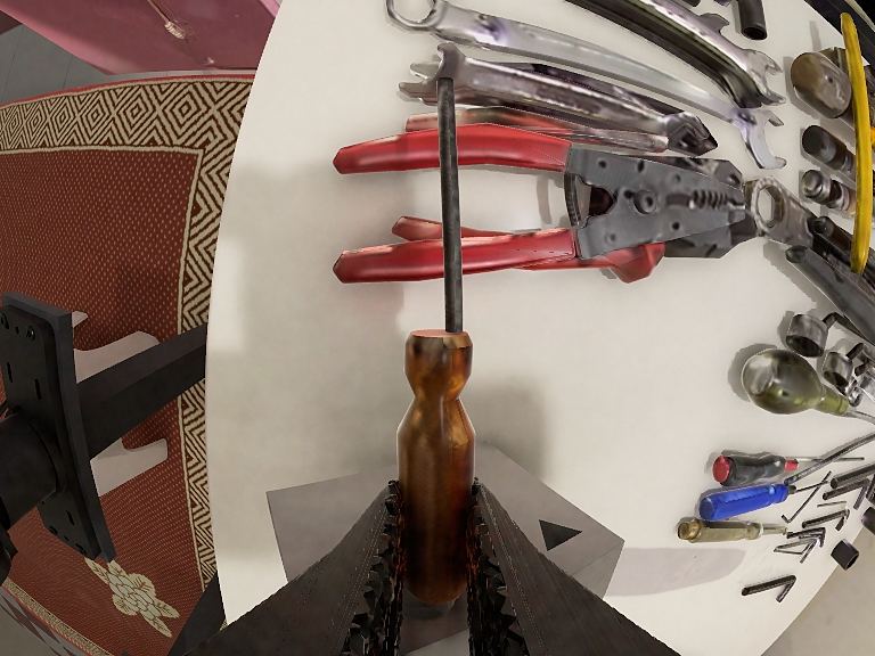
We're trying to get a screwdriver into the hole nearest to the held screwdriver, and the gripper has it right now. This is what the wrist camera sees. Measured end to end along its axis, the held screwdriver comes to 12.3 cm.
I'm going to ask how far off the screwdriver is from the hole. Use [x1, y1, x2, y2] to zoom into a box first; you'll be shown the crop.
[300, 306, 650, 656]
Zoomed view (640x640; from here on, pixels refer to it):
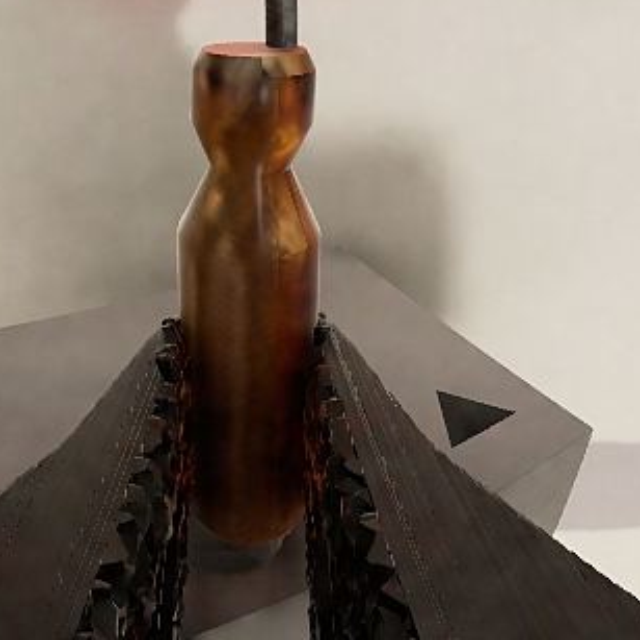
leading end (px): (247, 511)
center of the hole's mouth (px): (221, 525)
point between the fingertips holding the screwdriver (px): (248, 352)
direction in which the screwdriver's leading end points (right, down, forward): [-0.01, 0.99, 0.12]
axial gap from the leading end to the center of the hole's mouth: 0.004 m
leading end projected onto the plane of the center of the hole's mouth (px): (247, 526)
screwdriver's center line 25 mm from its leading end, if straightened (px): (248, 387)
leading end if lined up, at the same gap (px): (220, 510)

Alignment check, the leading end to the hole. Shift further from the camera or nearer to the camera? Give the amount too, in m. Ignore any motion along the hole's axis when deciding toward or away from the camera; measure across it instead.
0.000 m

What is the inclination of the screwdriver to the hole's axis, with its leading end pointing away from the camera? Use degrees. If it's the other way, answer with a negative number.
-6

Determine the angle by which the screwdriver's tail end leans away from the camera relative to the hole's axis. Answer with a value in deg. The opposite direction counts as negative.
+6

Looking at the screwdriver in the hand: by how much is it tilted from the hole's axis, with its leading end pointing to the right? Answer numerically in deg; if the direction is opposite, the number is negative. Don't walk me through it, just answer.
0
